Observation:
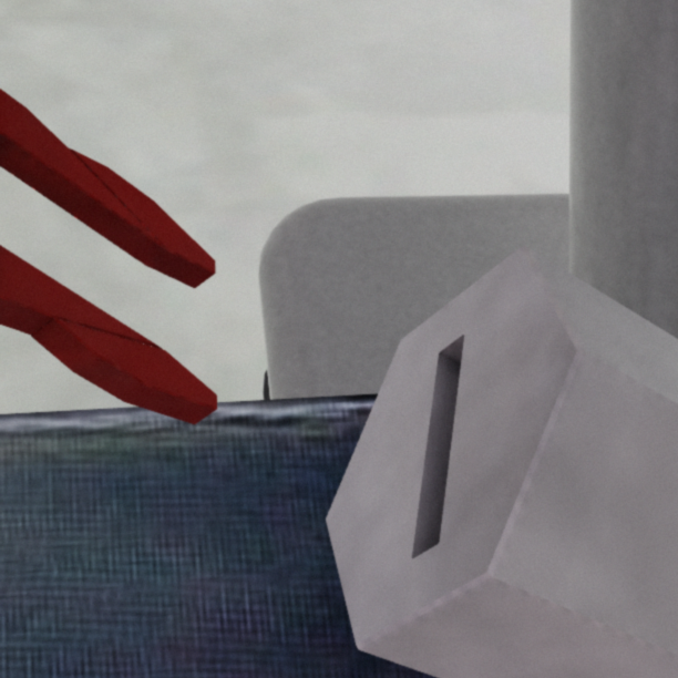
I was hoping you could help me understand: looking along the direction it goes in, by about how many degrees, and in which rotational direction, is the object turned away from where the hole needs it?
14.6° counterclockwise

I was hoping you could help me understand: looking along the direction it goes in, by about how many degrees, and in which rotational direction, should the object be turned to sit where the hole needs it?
14.6° clockwise

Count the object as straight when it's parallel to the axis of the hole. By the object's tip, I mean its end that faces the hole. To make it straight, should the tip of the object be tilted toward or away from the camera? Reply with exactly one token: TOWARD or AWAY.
TOWARD

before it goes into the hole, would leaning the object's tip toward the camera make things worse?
no

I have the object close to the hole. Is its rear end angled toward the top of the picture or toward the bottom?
Top

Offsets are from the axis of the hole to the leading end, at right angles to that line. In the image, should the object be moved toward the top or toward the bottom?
Top
